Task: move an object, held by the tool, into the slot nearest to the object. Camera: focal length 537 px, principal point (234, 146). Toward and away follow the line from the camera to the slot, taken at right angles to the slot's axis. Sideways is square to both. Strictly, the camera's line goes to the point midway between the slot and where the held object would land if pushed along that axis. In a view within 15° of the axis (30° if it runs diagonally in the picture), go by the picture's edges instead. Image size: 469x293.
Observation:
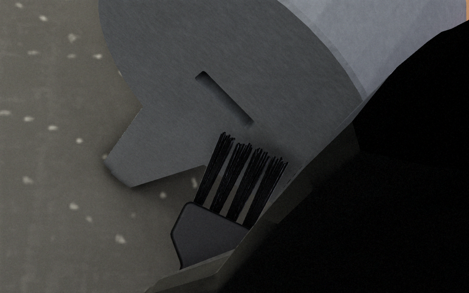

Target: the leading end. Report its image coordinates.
(255, 145)

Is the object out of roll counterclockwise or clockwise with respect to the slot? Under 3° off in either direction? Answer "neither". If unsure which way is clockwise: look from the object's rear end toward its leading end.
Counterclockwise

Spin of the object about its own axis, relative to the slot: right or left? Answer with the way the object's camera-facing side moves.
Left

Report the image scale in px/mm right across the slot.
5.9

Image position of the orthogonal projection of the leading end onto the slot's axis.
(210, 118)

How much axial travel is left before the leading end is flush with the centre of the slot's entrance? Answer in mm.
4.3 mm

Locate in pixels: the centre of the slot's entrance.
(225, 101)

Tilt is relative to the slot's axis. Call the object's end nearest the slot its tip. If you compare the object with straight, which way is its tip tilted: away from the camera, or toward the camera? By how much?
Toward the camera, 11 degrees

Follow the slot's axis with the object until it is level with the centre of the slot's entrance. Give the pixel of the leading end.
(270, 127)

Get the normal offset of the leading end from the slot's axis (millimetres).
9.1 mm
